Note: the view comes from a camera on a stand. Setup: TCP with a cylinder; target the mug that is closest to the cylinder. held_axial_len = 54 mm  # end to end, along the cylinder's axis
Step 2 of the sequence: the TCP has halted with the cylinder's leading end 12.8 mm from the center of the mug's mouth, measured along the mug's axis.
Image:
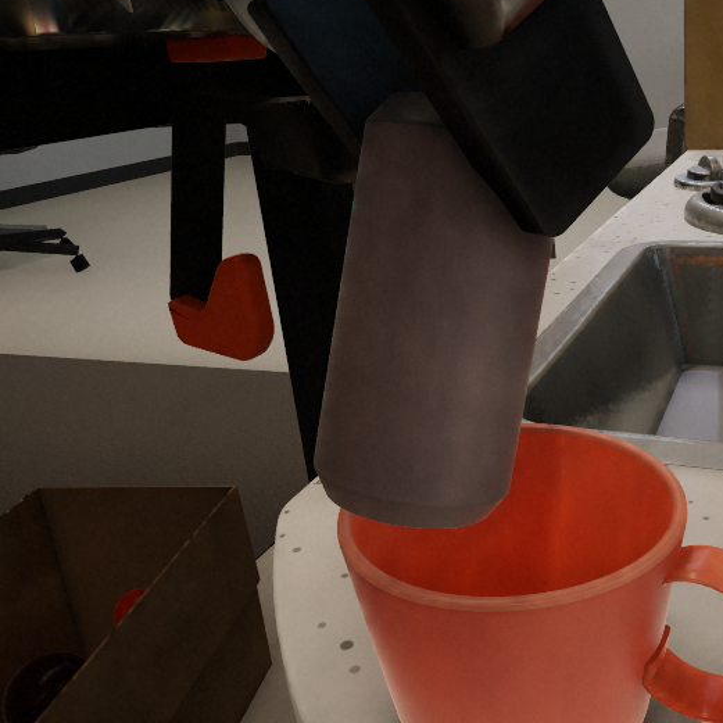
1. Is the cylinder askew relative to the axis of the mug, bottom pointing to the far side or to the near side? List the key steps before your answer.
If it were straight, the cylinder would be seen about 60° from end-on
It's seen about 72° from end-on
Its rear end leans 72 - 60 = 12° to the far side, so its bottom points to the near side
Answer: Near side
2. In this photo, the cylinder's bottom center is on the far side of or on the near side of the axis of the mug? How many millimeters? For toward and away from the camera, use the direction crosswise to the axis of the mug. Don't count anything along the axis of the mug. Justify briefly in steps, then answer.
Bottom at (408, 499), mug at (512, 498)
Gap along the axis ≈ 12.8 mm
Pushed straight in, it lands at (418, 576)
Its miss has a component of 65.6 px to the near side
Scale that way ≈ 3.51 px/mm
Offset = 65.6 / 3.51 = 18.7 mm
Answer: Near side, 18.7 mm
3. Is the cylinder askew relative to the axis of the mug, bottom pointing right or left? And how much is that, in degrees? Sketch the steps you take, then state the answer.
Bottom at (408, 499)
30 mm back along its center line: (443, 289)
If it were straight, that would be at (383, 295)
The difference has a component of 58.2 px right
At about 7.56 px/mm, that's 58.2 / 7.56 = 7.7 mm
Its rear end leans asin(7.7 / 30) = 15° that way, so its bottom points left
Answer: Left, 15 degrees
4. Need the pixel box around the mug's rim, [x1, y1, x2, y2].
[351, 427, 672, 599]
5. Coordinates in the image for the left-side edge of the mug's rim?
(350, 517)
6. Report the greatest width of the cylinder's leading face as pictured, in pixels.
177 px
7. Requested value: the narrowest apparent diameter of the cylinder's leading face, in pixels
56 px
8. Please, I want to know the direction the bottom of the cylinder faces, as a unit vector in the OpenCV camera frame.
[-0.17, 0.98, 0.09]
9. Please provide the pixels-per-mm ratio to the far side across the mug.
3.1
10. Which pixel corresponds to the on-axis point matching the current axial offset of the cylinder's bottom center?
(506, 429)
